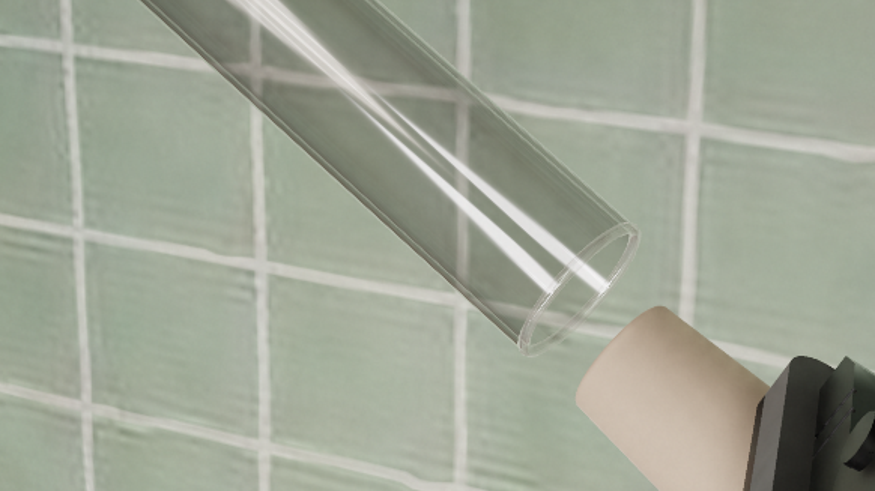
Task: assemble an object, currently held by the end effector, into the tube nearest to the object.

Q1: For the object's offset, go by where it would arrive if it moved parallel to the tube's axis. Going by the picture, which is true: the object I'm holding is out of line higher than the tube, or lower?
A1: lower
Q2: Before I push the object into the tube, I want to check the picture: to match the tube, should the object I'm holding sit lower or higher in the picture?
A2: higher
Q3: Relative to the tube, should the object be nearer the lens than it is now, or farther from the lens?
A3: Nearer
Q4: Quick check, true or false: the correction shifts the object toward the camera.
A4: True
